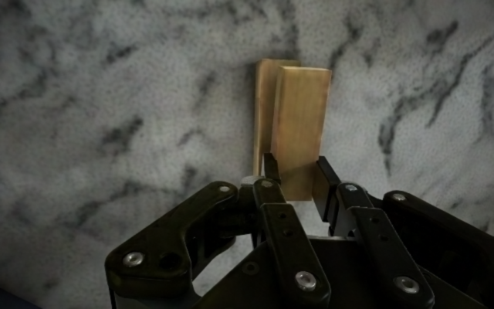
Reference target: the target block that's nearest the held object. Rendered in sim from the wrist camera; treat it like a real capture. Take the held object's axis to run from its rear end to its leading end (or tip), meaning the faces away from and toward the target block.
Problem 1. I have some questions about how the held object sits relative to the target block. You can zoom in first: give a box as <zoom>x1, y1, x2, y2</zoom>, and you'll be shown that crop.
<zoom>140, 10, 360, 230</zoom>
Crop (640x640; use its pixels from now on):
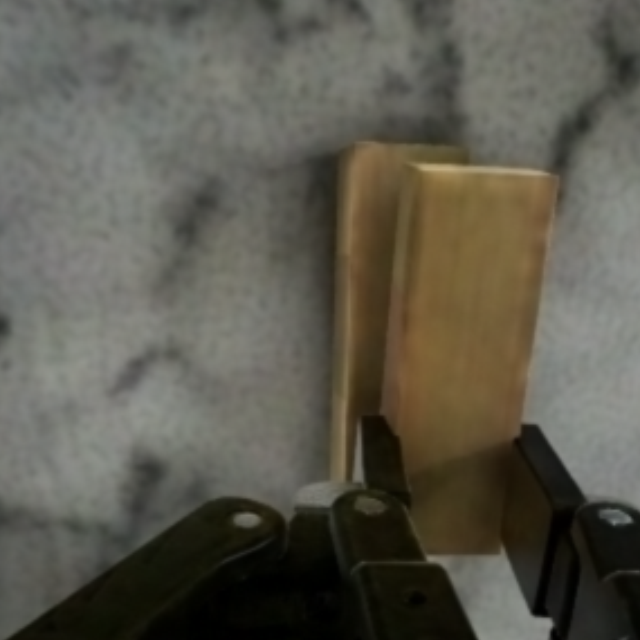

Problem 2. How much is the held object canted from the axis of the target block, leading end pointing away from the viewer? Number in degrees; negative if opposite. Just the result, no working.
1

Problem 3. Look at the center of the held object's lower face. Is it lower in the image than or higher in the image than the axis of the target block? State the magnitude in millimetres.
lower, 2 mm

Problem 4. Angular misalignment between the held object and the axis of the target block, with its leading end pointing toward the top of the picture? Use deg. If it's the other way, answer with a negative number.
10

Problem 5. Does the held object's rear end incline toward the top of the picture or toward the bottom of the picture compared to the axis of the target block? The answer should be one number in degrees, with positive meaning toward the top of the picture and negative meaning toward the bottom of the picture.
-10

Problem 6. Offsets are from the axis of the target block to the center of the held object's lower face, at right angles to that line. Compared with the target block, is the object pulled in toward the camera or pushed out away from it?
Pushed out

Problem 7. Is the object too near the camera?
No

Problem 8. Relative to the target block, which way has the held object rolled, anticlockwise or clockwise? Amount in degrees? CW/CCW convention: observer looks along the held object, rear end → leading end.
clockwise, 1°

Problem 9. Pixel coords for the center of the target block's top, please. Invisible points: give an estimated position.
(406, 331)

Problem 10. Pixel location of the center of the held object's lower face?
(444, 357)

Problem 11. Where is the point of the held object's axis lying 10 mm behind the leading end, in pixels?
(458, 373)

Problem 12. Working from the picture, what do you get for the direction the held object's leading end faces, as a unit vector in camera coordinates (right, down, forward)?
[-0.10, -0.37, 0.92]

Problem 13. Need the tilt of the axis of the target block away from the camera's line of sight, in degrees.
18°

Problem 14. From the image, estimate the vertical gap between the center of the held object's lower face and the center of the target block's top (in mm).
8 mm

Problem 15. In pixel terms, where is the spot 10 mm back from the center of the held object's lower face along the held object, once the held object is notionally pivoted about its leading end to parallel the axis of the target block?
(462, 365)
